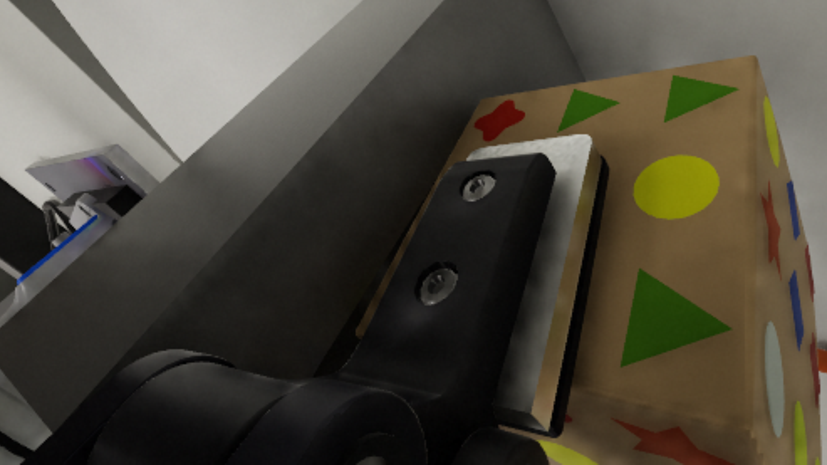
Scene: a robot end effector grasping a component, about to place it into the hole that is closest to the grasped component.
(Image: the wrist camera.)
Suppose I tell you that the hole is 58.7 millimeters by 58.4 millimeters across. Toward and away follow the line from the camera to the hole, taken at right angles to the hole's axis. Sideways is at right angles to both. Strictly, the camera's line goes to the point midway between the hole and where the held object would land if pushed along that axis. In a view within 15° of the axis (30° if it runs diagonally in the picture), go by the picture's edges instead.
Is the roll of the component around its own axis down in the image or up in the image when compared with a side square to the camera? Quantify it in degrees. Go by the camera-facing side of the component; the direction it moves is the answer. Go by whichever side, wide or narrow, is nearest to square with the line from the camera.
29° up
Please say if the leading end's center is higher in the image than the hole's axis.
Yes
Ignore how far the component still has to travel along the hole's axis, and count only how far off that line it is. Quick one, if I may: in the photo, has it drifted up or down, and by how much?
Up, 8.7 mm
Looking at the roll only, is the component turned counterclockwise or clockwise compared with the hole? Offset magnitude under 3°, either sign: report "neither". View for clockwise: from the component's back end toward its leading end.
neither
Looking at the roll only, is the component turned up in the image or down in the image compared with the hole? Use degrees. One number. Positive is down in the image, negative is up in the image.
2
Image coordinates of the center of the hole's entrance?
(480, 319)
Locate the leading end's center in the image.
(490, 275)
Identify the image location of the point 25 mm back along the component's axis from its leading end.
(601, 287)
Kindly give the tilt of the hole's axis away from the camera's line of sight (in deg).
53
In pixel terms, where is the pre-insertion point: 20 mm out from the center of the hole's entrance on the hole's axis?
(565, 335)
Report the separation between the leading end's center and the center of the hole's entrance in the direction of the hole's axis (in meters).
0.0019
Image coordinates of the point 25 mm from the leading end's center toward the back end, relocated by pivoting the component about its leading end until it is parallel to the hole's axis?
(601, 289)
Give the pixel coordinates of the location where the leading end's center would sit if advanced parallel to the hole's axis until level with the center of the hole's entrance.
(484, 275)
